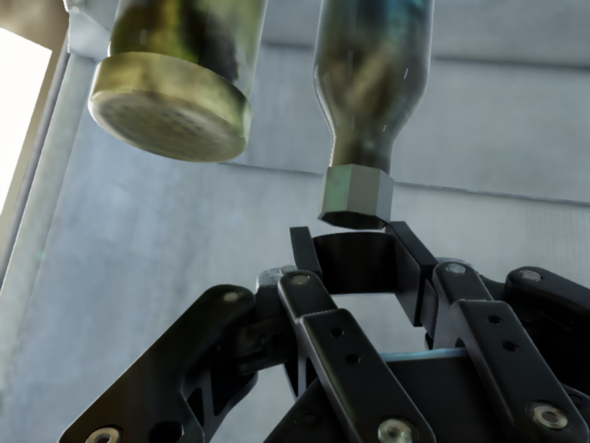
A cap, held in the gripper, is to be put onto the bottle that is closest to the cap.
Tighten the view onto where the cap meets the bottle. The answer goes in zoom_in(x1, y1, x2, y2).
zoom_in(280, 180, 410, 310)
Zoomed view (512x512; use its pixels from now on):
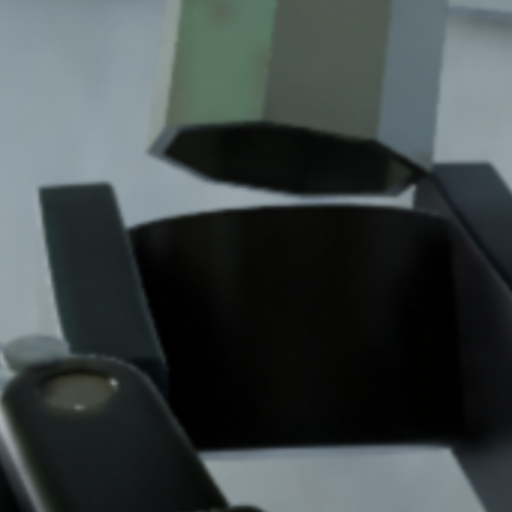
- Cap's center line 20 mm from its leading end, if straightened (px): (255, 452)
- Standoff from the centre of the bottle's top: 5 mm
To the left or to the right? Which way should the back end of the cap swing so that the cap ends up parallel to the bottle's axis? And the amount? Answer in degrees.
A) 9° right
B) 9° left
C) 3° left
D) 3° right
B
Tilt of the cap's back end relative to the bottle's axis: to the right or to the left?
Right
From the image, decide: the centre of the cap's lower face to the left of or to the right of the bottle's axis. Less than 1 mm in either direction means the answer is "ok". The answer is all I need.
ok
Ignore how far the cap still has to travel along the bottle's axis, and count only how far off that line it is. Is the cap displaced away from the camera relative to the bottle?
Yes
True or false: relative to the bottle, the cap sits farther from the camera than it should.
True
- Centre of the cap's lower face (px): (279, 230)
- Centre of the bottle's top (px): (285, 164)
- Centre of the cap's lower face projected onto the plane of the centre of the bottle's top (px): (285, 173)
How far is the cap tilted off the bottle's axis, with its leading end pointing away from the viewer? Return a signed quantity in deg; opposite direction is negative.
-4
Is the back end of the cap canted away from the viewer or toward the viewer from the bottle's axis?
Away
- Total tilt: 10°
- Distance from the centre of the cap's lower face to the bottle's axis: 3 mm
